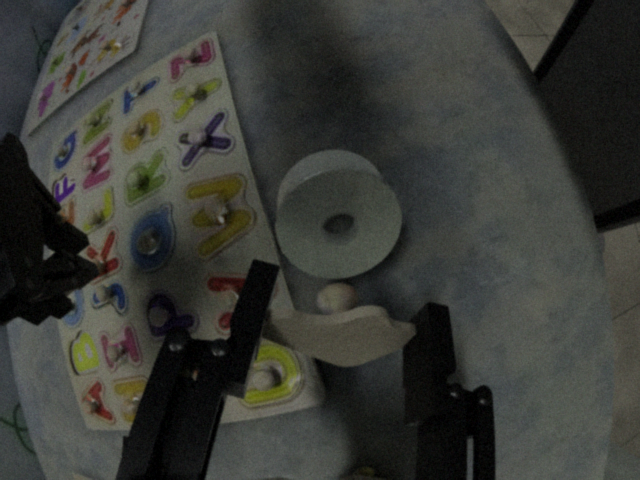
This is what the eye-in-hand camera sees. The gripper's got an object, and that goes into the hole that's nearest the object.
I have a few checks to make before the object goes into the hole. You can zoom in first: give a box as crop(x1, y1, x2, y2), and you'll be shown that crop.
crop(250, 180, 430, 360)
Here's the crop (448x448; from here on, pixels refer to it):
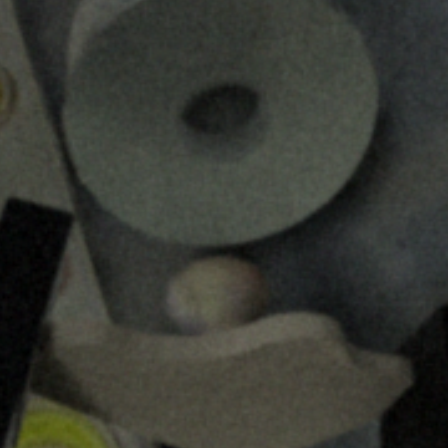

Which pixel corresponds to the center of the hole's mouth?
x=224, y=123

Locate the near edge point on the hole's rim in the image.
x=215, y=82

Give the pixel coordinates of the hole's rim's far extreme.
x=233, y=162

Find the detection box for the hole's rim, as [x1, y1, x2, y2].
[177, 81, 271, 163]

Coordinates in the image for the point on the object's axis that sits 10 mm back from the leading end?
x=224, y=344

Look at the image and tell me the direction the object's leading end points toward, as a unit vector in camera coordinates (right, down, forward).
[-0.08, -0.71, 0.70]

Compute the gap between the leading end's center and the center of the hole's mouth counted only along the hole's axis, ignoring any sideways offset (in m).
0.0343

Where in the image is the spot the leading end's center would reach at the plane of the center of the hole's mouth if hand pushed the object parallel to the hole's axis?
x=186, y=128

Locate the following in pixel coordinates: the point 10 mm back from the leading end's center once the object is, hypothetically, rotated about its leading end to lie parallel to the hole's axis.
x=225, y=332

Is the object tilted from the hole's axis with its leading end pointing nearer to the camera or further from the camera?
Nearer

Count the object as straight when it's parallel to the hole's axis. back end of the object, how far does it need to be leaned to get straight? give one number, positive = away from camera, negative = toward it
-13°

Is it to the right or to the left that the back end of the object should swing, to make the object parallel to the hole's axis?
Right

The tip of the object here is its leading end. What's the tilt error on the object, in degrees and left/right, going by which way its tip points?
3° right

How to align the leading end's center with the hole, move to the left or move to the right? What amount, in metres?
0.0061 m right

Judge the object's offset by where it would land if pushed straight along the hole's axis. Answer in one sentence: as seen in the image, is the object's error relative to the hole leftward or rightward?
Its error is leftward.

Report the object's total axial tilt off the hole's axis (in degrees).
13
